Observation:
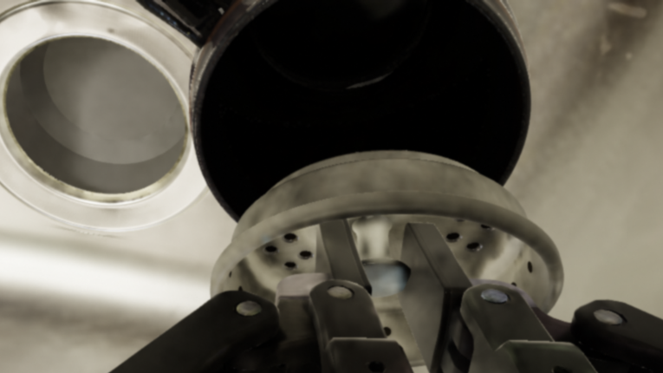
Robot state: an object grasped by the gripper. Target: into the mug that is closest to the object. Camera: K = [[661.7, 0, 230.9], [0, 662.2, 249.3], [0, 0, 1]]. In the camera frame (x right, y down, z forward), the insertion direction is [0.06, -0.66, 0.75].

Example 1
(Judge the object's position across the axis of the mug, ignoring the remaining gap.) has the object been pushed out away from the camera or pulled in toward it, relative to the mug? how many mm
pushed out away from the camera, 20.1 mm
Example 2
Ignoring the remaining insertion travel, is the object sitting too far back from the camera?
Yes.
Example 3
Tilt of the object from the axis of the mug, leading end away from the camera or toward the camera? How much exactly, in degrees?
17° toward
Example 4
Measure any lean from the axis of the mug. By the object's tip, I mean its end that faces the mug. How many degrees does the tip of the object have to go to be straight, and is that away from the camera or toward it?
17°, away from the camera
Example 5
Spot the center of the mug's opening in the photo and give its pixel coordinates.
[357, 139]
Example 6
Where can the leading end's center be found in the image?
[372, 225]
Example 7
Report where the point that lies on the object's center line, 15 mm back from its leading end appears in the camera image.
[375, 275]
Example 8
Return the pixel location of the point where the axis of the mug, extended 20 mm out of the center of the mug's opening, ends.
[365, 185]
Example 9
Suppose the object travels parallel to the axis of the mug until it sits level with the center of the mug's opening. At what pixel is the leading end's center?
[368, 201]
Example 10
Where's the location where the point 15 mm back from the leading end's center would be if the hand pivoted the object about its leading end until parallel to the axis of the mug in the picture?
[378, 263]
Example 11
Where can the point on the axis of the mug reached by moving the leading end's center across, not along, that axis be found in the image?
[361, 162]
